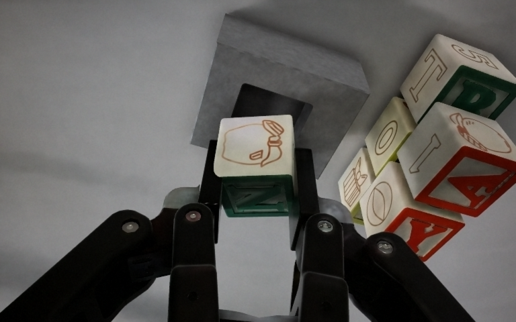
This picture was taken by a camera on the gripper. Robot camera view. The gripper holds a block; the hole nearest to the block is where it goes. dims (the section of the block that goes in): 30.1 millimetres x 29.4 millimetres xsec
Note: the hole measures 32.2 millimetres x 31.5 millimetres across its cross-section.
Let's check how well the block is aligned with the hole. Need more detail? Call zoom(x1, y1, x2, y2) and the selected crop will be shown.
zoom(170, 30, 340, 200)
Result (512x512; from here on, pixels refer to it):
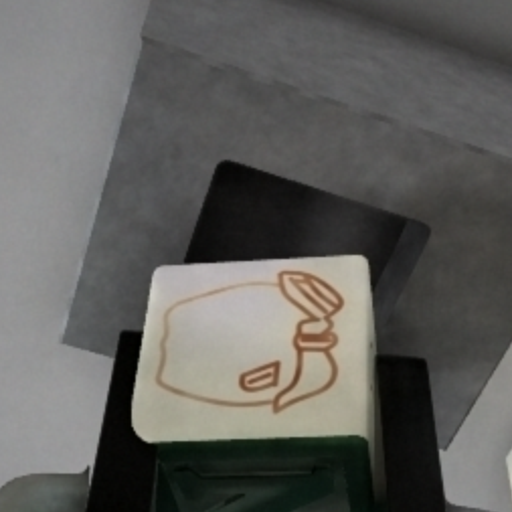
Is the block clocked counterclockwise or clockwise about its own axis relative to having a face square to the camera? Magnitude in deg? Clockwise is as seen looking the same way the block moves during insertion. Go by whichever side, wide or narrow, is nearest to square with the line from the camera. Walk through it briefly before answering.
Across its leading end, its midline runs from (173, 333) to (374, 323)
Square to the camera, that would run from (171, 322) to (374, 334)
So it's rolled about 10° counterclockwise
Final answer: counterclockwise, 10 degrees
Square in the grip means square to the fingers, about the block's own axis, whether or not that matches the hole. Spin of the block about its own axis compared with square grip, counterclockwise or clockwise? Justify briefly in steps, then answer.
Across its leading end, its midline runs from (173, 333) to (374, 323)
Square in the fingers, that would run from (171, 318) to (373, 338)
So it's rolled about 13° counterclockwise
Final answer: counterclockwise
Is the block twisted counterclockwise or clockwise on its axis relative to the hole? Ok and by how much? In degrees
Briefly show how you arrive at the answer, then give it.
Across its leading end, its midline runs from (173, 333) to (374, 323)
Matched to the hole, that would run from (174, 304) to (367, 352)
So it's rolled about 26° counterclockwise
Final answer: counterclockwise, 26 degrees
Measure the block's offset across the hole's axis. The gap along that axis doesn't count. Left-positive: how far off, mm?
2.2 mm
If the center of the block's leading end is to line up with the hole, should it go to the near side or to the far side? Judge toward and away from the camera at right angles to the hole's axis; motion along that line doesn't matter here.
near side
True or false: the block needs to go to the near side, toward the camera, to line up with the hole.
True
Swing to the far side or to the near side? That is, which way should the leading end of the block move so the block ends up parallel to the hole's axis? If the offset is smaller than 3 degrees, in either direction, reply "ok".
far side
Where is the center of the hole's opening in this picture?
(290, 282)
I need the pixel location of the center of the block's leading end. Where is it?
(272, 328)
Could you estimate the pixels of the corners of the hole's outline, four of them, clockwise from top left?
(219, 157), (435, 225), (352, 390), (158, 335)
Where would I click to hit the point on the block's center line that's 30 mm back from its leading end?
(262, 505)
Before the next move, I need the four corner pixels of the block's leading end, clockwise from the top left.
(151, 263), (367, 249), (380, 387), (192, 395)
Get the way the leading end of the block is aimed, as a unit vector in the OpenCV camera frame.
[0.05, -0.80, 0.60]
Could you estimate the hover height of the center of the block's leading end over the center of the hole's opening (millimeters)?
5.1 mm
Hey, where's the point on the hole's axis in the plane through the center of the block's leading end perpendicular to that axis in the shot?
(289, 303)
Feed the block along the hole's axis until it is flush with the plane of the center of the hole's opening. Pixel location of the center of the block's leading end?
(274, 307)
